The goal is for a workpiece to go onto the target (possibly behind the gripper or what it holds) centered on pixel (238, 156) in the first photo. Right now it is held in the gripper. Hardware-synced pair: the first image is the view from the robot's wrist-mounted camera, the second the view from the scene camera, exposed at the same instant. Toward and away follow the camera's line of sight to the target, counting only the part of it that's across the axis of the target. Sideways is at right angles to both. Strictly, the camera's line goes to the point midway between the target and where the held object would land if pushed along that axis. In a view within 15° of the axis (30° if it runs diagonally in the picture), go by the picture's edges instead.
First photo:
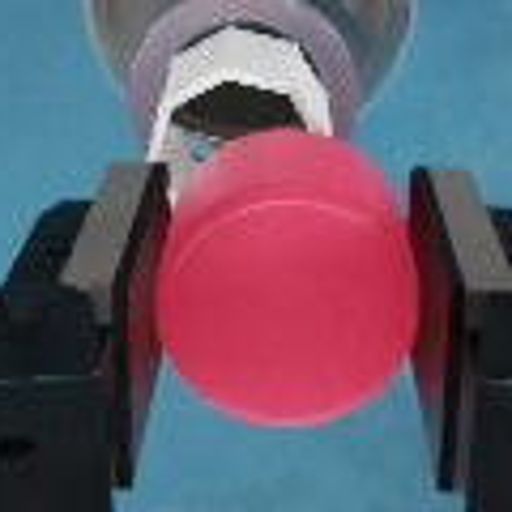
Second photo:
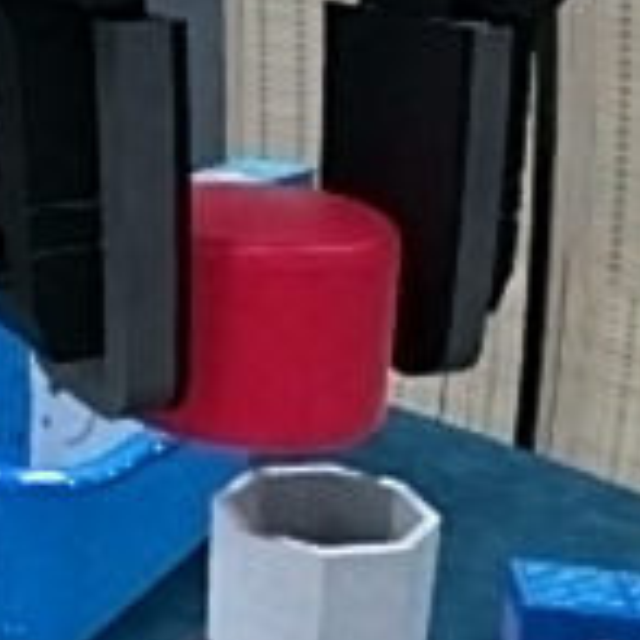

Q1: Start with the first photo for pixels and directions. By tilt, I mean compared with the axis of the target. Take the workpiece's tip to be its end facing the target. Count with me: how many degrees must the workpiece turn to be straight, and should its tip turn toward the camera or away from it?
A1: 4 degrees, toward the camera.
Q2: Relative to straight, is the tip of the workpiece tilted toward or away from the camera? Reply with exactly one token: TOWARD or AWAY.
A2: AWAY
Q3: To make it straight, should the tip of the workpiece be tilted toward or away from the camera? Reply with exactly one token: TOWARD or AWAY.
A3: TOWARD
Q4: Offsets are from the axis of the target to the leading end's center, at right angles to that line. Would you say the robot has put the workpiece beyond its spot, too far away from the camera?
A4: Yes
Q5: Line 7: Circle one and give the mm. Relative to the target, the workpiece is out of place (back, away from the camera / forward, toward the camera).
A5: Back, away from the camera, 6.6 mm
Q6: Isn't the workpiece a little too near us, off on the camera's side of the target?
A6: No
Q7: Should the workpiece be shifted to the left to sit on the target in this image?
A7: Yes
